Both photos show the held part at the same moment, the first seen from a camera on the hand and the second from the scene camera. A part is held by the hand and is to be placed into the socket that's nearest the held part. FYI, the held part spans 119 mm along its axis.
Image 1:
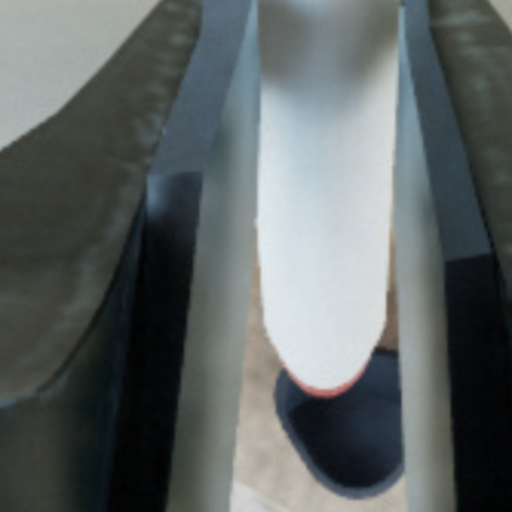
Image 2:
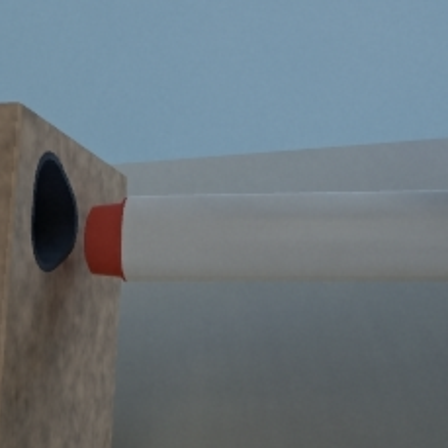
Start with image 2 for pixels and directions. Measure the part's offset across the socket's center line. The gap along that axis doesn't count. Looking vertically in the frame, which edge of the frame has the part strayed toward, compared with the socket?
The bottom edge
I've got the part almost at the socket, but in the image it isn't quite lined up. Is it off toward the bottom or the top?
bottom
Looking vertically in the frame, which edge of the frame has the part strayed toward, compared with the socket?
The bottom edge
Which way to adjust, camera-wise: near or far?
Near.
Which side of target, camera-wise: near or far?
Far.
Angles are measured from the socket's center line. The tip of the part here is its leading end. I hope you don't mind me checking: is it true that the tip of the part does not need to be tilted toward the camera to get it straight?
Yes
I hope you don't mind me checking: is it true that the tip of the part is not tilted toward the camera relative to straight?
No
